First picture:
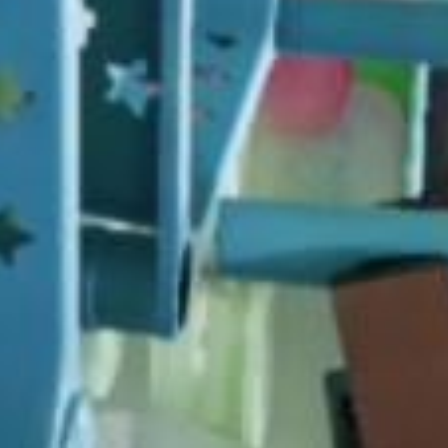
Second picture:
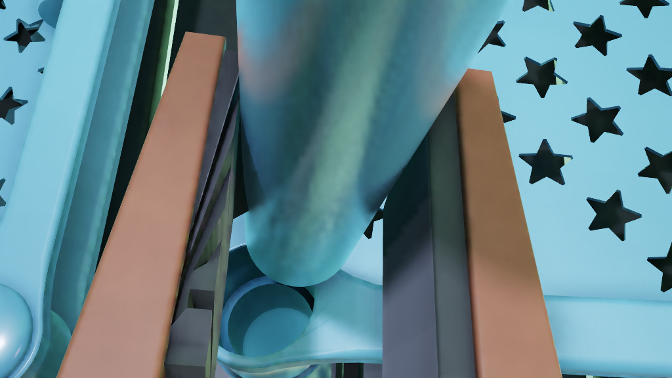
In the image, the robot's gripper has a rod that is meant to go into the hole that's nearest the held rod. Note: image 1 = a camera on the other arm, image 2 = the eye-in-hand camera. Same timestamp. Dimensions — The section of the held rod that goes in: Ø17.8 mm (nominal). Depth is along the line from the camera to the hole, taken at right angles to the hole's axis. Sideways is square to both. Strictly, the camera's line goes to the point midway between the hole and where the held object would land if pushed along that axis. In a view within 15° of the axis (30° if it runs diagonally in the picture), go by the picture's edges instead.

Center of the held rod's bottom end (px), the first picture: [214, 236]
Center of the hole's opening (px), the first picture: [184, 287]
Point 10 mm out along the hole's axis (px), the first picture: [230, 292]
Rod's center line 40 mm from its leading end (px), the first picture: [397, 252]
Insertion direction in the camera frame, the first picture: [-0.98, -0.07, 0.18]
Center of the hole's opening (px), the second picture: [256, 297]
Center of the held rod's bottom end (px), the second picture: [298, 235]
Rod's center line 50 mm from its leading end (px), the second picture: [334, 104]
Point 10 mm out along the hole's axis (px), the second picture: [246, 279]
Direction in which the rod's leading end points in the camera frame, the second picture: [-0.12, 0.33, 0.94]
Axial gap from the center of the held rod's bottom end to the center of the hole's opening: 5.3 mm
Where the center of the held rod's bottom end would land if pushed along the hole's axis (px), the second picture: [301, 247]
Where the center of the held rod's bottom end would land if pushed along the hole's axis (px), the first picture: [190, 233]
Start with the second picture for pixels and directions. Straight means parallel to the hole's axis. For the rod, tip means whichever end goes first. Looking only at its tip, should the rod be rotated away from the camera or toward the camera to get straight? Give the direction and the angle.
Toward the camera, 9°
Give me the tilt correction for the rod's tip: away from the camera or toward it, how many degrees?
Toward the camera, 9°
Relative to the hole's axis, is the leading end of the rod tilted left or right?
Left
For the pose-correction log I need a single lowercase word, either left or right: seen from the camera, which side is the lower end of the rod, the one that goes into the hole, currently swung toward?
left
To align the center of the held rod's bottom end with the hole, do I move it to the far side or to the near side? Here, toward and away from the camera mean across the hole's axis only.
Near side
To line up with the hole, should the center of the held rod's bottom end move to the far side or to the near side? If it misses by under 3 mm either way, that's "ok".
Near side
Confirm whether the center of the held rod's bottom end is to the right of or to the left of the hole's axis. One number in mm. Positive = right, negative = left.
10.3
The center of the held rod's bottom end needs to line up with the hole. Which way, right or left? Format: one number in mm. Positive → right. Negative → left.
-10.3
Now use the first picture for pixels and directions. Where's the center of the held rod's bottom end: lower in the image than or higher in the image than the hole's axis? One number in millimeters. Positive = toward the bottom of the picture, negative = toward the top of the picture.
-11.5
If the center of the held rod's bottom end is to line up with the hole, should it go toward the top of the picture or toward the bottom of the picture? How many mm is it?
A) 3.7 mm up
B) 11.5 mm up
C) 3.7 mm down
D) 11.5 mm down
D
